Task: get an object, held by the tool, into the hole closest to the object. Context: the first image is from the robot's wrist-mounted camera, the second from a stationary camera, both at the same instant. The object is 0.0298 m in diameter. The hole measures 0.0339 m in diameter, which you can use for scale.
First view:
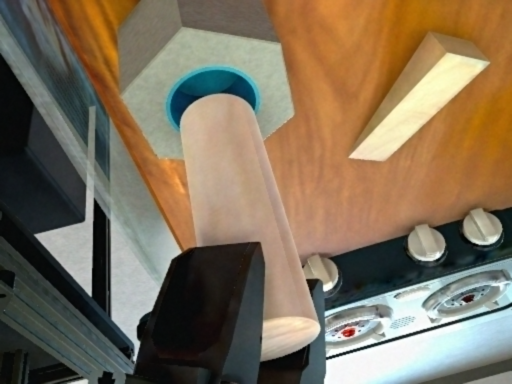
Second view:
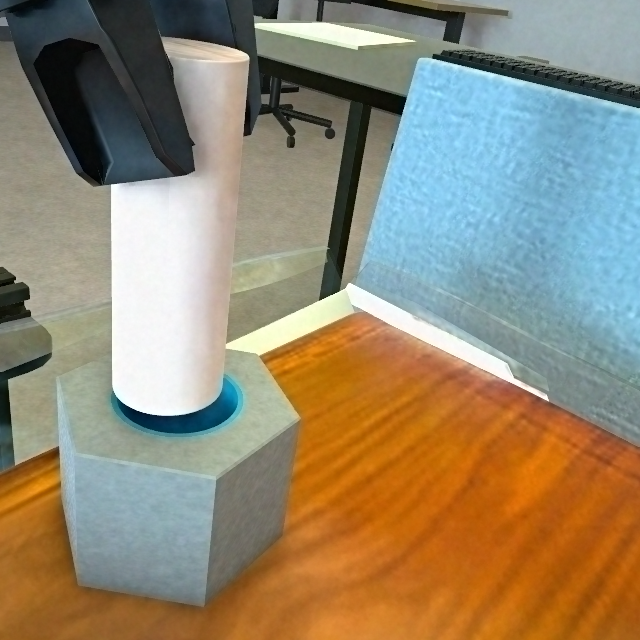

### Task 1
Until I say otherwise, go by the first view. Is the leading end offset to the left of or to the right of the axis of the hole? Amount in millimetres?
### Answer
0 mm

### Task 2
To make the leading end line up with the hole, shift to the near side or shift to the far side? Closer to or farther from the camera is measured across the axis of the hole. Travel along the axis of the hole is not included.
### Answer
Near side

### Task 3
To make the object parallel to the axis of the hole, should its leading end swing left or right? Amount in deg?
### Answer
0°
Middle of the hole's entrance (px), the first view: [213, 106]
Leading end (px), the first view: [217, 123]
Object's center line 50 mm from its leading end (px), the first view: [241, 227]
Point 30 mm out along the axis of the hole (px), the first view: [226, 161]
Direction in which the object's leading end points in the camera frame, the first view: [-0.20, -0.76, 0.61]
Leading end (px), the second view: [168, 384]
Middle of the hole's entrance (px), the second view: [178, 396]
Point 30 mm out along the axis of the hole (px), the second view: [183, 303]
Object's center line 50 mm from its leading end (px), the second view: [174, 214]
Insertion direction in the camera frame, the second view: [-0.14, 0.87, 0.47]
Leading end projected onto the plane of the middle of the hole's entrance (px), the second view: [167, 401]
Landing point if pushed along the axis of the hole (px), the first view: [215, 114]
